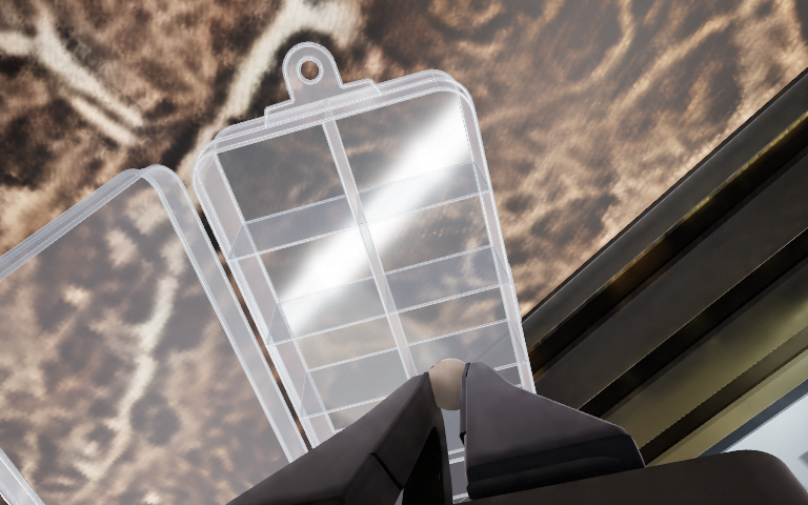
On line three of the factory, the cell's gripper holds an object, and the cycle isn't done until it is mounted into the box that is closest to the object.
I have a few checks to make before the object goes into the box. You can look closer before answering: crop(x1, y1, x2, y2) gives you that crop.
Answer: crop(270, 210, 560, 500)
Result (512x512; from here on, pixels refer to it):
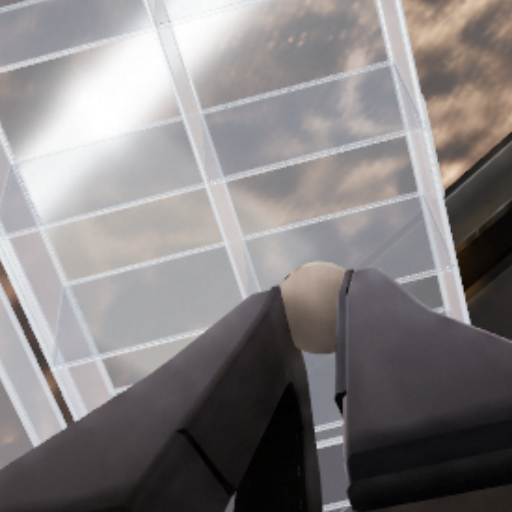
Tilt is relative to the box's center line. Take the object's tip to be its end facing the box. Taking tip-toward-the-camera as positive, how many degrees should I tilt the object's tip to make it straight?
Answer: 30 degrees
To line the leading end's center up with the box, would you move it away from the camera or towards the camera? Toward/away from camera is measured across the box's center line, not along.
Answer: towards
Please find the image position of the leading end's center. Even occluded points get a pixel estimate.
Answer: (321, 303)
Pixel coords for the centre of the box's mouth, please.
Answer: (334, 226)
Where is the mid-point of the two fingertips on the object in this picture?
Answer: (326, 318)
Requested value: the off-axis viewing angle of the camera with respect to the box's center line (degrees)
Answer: 37°
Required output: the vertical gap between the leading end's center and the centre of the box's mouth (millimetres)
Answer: 9.9 mm
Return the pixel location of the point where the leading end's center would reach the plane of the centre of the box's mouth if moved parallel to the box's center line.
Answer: (311, 259)
